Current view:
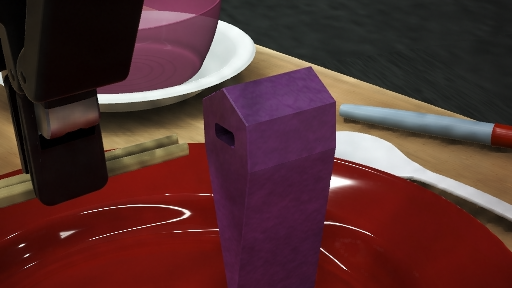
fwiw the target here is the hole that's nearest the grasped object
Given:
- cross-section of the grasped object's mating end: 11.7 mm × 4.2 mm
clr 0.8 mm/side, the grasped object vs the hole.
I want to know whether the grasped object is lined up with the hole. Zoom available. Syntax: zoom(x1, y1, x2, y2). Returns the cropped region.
zoom(80, 50, 280, 250)
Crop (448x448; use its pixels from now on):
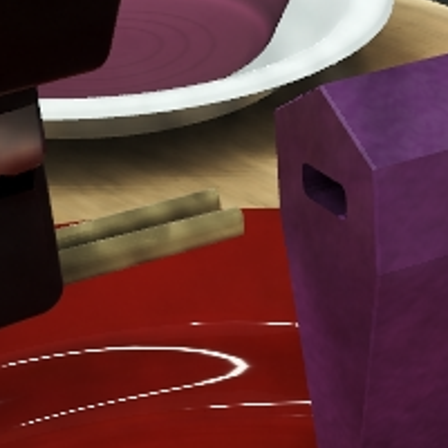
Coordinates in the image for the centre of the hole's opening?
(324, 190)
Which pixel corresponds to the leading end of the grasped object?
(228, 211)
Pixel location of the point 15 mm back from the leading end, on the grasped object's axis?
(134, 236)
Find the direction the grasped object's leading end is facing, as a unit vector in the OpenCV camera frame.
[0.87, -0.24, 0.43]
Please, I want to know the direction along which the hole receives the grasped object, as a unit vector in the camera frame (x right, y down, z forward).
[0.85, -0.24, 0.47]
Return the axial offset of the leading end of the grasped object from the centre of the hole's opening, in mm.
19 mm
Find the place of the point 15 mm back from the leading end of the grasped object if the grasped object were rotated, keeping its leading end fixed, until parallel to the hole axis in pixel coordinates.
(136, 236)
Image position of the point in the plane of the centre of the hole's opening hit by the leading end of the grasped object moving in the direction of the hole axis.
(336, 181)
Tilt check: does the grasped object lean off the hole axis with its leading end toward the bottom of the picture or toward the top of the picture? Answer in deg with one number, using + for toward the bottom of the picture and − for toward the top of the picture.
0.0
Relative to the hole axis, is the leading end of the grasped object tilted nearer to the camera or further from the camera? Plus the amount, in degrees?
nearer, 2.8°
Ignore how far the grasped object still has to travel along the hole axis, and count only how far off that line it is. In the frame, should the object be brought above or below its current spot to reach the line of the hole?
Below
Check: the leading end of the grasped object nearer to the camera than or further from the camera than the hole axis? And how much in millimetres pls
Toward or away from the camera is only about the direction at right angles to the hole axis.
nearer, 5 mm
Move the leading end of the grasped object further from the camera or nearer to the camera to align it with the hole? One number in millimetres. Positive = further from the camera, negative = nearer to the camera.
5
